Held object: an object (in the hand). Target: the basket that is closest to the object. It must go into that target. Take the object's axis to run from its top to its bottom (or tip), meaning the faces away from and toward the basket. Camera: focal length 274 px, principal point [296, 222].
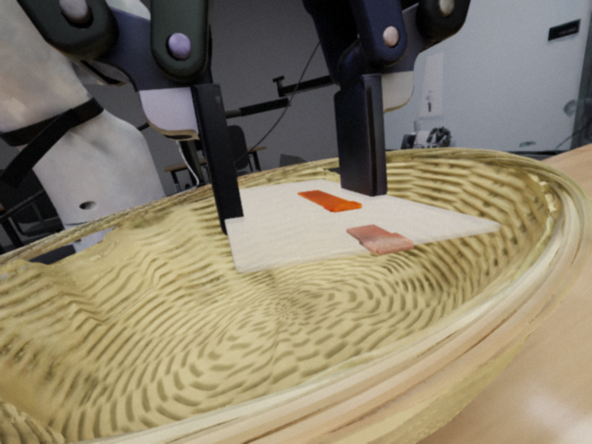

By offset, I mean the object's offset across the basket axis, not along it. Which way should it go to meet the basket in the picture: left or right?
Left
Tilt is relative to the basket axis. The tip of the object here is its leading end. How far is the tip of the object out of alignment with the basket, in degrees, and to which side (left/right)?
7 degrees, left
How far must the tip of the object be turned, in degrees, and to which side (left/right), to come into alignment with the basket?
7 degrees, right
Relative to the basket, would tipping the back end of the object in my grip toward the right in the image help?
No
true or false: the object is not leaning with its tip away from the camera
true
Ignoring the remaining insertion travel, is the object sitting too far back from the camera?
No.
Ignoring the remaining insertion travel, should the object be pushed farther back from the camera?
Yes.
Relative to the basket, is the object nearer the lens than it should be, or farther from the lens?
Nearer
